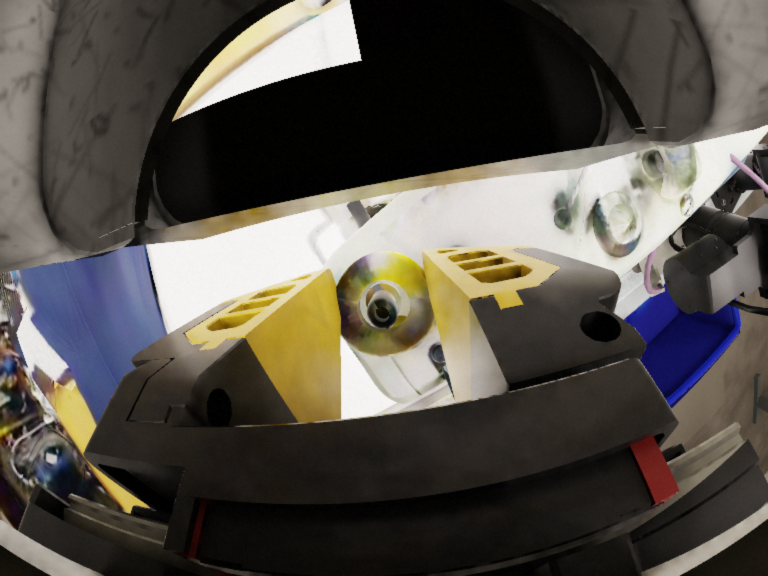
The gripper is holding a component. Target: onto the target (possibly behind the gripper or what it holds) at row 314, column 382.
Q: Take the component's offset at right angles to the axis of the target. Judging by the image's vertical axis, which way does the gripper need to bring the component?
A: Down
